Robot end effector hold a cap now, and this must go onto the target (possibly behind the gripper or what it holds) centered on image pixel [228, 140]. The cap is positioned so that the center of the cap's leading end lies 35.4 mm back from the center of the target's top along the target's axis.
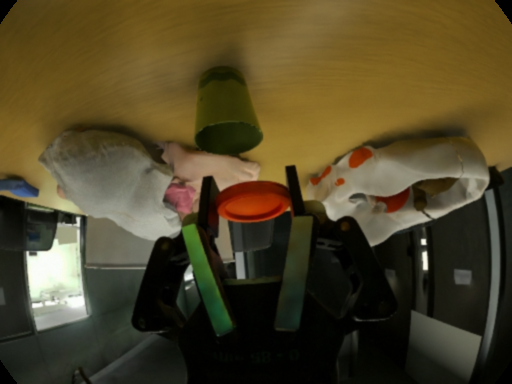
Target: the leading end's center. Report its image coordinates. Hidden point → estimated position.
(253, 199)
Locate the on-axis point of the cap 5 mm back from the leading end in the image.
(253, 206)
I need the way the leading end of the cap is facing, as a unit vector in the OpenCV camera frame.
[-0.10, -0.88, 0.46]
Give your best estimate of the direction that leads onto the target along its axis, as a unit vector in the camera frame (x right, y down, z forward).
[-0.08, -0.97, 0.23]
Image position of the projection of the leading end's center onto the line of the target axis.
(230, 194)
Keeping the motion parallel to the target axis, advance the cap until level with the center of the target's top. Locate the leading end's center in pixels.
(249, 152)
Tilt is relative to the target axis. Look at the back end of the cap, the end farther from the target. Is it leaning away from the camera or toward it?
Toward it
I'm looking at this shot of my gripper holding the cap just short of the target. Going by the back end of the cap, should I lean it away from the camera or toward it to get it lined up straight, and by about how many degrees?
Away from the camera, 14°
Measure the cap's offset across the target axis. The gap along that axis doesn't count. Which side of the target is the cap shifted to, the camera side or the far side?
The far side, 20.0 mm.
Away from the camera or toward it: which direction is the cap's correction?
Toward the camera.
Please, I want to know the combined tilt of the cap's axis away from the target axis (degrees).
14
